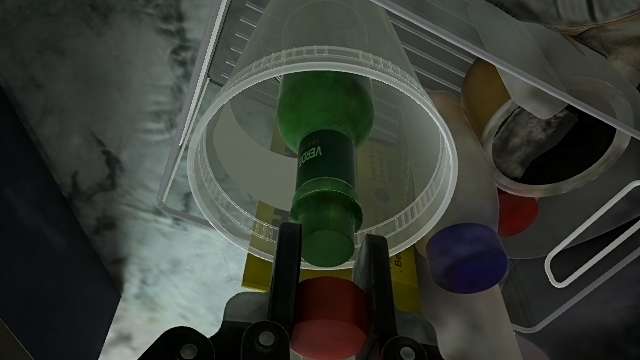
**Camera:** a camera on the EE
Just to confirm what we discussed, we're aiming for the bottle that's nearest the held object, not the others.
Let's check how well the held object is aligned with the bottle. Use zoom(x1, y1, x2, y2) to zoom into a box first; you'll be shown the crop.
zoom(220, 140, 440, 360)
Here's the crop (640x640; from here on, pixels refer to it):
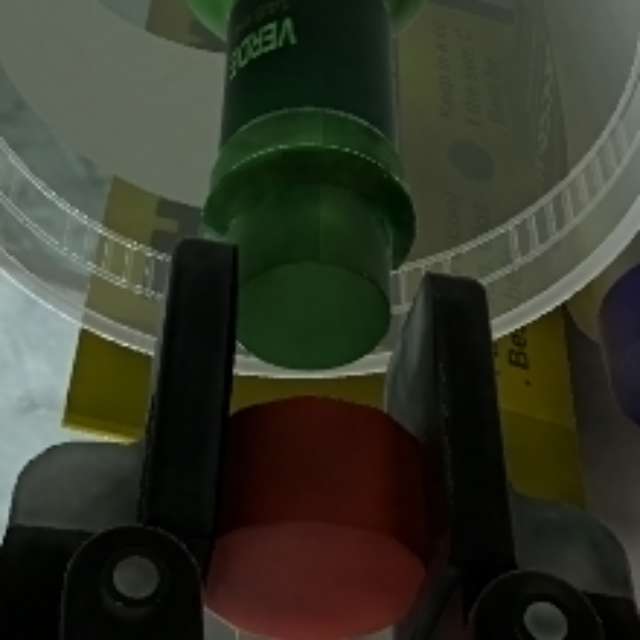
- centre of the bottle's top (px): (308, 318)
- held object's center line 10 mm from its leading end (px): (310, 545)
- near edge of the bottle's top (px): (309, 261)
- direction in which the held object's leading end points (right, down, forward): [0.01, -0.66, 0.75]
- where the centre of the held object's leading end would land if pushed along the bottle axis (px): (311, 277)

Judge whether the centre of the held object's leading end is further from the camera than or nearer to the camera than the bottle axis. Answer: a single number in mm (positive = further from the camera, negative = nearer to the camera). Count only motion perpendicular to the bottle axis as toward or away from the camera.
-7.4

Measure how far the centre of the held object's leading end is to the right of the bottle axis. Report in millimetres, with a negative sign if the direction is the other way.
0.3
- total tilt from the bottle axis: 0°
